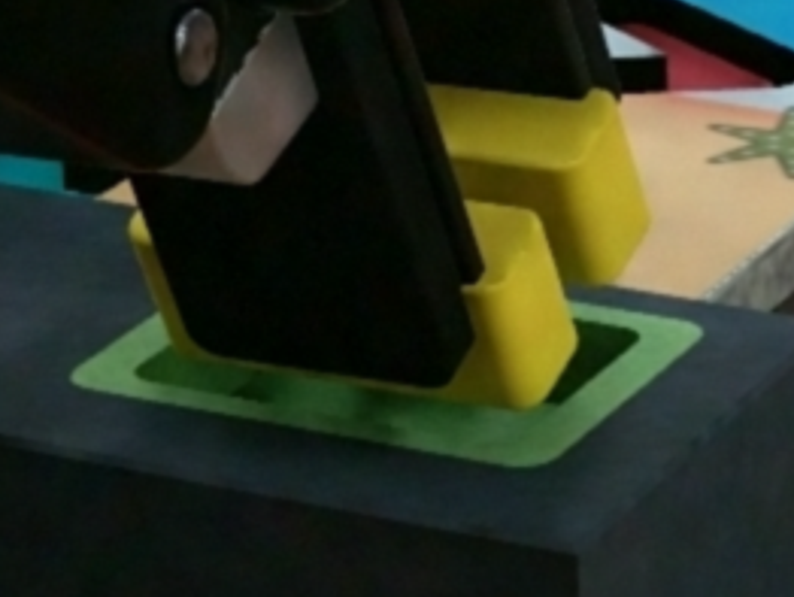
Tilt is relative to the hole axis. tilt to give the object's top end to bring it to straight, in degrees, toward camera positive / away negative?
-18.9°
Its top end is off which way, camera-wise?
Toward the camera.
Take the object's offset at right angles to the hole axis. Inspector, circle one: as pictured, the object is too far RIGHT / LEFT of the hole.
Right
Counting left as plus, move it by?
2.0 mm
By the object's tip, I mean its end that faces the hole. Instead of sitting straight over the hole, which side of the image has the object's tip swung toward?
Right
